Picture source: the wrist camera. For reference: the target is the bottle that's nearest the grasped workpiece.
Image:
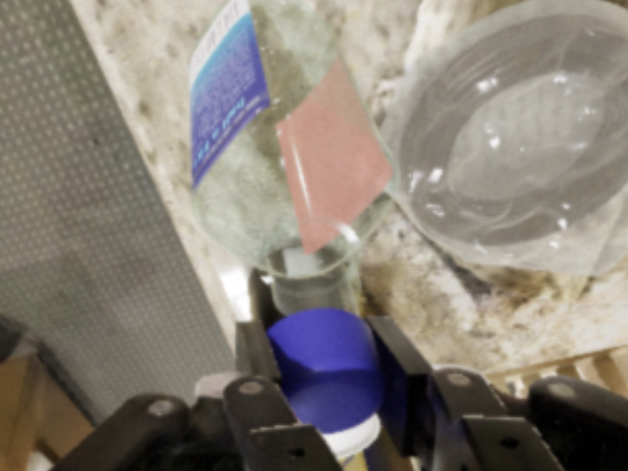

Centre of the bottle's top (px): x=317, y=292
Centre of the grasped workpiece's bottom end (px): x=315, y=346
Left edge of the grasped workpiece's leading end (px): x=259, y=357
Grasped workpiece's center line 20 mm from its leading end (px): x=328, y=408
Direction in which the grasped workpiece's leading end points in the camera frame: [-0.06, -0.69, 0.72]
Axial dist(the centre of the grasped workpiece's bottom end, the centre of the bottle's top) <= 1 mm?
No
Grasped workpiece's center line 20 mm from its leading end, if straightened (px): x=327, y=408
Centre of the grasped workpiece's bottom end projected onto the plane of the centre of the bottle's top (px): x=305, y=301
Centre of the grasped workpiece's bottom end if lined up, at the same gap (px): x=327, y=336
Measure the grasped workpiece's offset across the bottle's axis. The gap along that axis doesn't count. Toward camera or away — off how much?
3 mm away from the camera.
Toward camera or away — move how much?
3 mm toward the camera.
